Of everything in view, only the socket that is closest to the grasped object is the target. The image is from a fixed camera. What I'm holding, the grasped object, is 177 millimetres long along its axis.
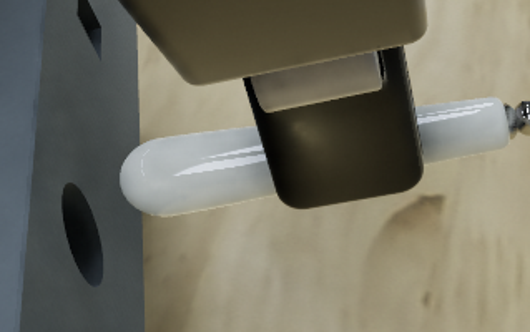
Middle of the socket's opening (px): [83, 234]
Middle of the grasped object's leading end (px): [121, 183]
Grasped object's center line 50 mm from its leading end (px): [429, 132]
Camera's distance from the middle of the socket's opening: 18.5 cm
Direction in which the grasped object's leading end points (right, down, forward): [-0.94, 0.16, 0.29]
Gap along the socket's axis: 8.9 mm
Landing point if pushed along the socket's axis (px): [72, 198]

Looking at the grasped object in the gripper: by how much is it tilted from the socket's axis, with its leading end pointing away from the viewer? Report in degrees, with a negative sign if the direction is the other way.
1

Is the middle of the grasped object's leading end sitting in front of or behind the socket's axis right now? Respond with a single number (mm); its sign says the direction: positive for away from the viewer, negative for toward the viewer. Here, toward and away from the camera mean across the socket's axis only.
-0.1

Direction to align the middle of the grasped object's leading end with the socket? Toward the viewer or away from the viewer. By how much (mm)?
Away, 0.1 mm

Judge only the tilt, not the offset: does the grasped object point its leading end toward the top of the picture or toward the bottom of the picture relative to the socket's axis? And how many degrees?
Up, 7°

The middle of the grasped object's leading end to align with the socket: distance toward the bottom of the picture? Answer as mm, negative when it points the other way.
6.5

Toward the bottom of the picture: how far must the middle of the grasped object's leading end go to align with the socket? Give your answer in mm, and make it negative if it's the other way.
6.5
